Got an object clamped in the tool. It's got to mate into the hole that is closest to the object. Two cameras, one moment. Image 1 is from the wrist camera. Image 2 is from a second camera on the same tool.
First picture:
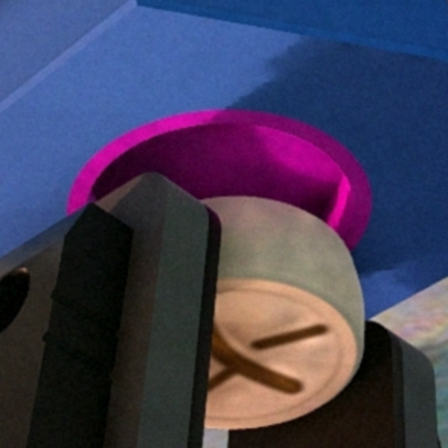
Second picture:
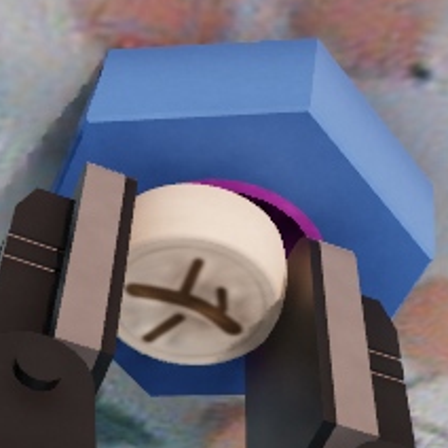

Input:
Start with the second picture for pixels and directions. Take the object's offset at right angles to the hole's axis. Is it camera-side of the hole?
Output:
Yes.
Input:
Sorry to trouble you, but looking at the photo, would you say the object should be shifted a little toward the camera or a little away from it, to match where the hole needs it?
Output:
away
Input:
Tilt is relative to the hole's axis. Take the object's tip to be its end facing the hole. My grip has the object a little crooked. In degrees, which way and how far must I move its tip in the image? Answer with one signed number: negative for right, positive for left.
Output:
-3°
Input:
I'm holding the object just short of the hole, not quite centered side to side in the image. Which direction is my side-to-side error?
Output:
Leftward.
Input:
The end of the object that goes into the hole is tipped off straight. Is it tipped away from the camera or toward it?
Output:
toward
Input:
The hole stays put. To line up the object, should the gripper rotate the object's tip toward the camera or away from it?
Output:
Rotate the tip 3° away from the camera.
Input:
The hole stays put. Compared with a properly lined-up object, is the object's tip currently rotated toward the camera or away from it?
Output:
The tip is rotated 3° toward the camera.
